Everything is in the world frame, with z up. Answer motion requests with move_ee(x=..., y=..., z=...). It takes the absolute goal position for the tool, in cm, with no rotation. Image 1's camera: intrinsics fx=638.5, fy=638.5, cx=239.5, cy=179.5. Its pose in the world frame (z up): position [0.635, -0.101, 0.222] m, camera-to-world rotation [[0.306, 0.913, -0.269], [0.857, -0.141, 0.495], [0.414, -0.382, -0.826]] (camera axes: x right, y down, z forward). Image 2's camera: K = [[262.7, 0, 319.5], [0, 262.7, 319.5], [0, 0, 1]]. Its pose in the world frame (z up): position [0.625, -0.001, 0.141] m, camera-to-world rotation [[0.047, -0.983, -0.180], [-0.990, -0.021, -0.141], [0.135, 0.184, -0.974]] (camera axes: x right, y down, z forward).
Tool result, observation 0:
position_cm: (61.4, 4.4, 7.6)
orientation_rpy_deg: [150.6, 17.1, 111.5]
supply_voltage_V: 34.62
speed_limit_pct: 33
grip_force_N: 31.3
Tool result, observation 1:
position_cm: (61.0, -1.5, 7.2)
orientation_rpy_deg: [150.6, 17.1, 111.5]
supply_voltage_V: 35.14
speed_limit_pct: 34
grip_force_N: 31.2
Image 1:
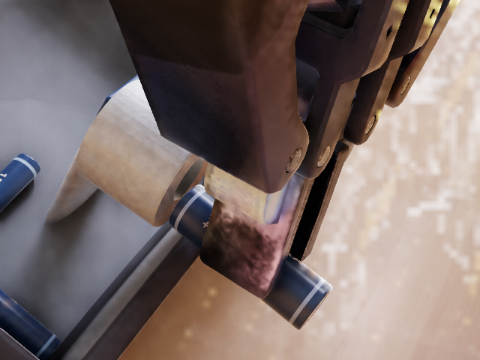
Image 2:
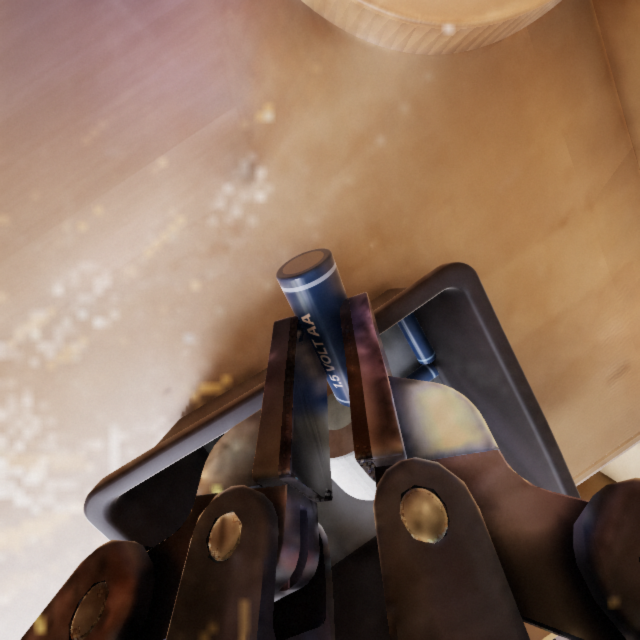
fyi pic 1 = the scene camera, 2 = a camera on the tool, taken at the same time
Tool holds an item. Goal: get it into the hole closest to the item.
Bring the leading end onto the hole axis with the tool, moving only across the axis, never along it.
move_ee(x=60.5, y=-0.8, z=7.1)

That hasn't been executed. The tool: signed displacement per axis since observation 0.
(-0.4, -5.9, -0.4)
